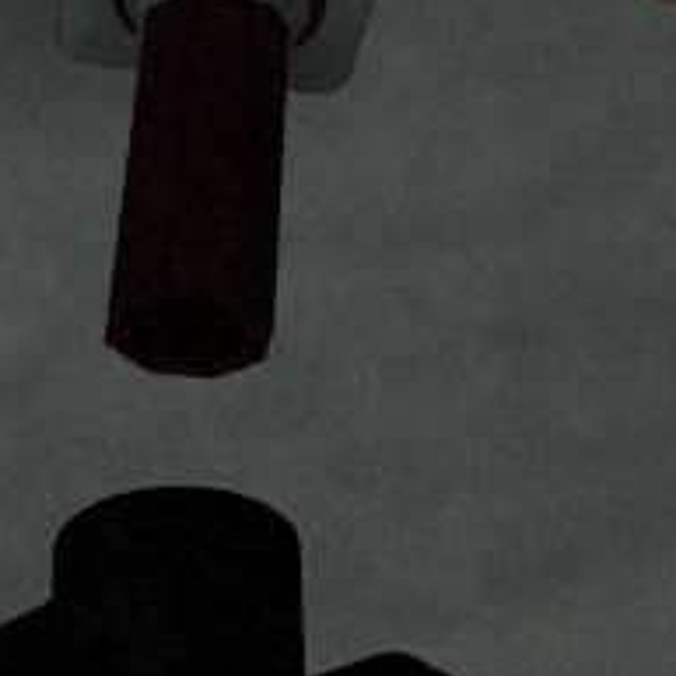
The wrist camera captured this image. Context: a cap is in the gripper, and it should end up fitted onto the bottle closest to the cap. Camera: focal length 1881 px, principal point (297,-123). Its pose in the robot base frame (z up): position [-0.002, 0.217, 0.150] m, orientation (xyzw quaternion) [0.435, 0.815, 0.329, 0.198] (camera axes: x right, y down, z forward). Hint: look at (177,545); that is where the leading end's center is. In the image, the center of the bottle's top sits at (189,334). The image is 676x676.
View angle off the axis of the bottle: 59 degrees
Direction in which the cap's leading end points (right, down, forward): [-0.04, -0.69, 0.73]
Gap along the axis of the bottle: 14 mm
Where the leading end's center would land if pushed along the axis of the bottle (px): (193,363)
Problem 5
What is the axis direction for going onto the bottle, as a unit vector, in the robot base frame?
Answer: [0.00, 0.00, -1.00]
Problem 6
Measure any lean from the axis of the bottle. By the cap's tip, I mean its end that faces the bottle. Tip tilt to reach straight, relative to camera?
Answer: 2° toward the camera.
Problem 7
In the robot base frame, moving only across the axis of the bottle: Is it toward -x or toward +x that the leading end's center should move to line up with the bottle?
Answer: -x
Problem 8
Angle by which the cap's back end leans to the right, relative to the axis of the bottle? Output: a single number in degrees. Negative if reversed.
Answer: 4
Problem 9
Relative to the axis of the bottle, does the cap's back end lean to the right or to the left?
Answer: Right
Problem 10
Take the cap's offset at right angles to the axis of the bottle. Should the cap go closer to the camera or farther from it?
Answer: Closer
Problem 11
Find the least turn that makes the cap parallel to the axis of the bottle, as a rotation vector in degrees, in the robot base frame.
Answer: [3, 4, 0]
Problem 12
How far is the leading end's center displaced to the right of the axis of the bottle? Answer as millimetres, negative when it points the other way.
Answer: 0
